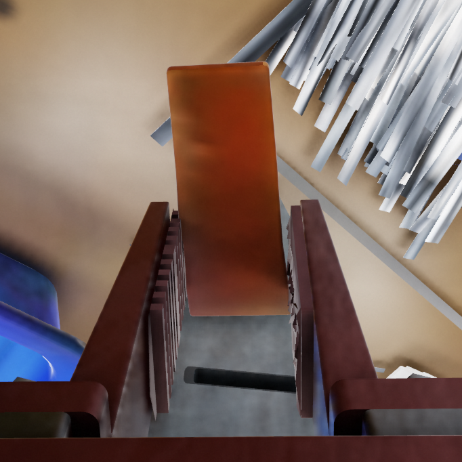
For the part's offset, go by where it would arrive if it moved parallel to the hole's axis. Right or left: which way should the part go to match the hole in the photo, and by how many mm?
Right, 3 mm

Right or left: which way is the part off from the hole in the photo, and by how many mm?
Left, 3 mm

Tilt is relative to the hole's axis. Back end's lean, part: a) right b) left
b

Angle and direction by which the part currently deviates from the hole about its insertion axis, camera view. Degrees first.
2° counterclockwise

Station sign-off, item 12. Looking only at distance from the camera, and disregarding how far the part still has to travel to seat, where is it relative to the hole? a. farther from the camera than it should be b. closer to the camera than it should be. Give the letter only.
a

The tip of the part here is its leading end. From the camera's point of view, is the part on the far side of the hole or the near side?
The far side

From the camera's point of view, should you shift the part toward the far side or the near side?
The near side
